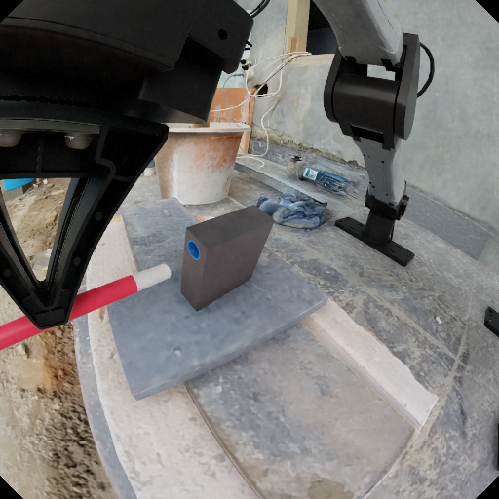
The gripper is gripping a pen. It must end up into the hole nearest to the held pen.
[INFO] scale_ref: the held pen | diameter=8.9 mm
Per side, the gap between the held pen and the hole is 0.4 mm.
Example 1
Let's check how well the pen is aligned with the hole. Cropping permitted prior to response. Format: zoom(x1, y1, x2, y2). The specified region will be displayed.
zoom(110, 200, 220, 310)
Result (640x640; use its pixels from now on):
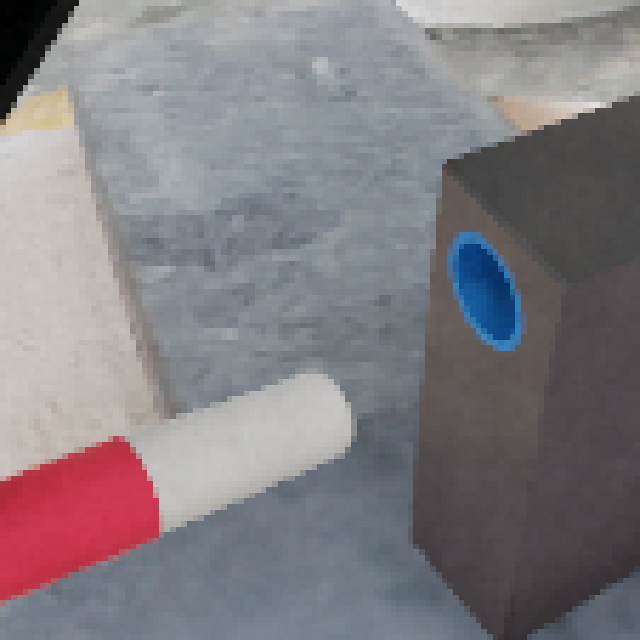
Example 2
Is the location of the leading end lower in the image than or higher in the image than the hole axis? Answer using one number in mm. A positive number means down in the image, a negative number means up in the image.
4.2
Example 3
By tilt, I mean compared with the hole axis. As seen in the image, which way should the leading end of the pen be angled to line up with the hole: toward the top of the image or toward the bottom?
top
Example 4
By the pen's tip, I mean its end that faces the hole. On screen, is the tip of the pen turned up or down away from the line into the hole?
down
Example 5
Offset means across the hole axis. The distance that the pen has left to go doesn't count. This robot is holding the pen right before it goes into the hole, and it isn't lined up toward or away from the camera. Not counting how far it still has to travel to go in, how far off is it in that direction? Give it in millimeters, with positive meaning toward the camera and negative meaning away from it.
-4.0 mm
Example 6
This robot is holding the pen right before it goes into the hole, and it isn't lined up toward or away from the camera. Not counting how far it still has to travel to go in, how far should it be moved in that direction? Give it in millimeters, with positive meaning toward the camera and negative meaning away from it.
+4.0 mm
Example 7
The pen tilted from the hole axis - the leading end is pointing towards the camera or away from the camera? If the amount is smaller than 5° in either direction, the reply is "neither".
Away
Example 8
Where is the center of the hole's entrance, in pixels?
(485, 291)
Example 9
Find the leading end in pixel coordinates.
(333, 410)
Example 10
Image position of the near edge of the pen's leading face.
(353, 403)
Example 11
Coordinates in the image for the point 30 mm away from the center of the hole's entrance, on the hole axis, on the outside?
(196, 418)
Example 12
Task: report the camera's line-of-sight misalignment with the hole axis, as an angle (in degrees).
62.2
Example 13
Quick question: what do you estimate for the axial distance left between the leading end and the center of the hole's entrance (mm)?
17.0
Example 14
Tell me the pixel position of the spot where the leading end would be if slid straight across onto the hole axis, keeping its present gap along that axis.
(328, 360)
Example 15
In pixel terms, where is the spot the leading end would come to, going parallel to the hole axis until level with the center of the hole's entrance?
(485, 341)
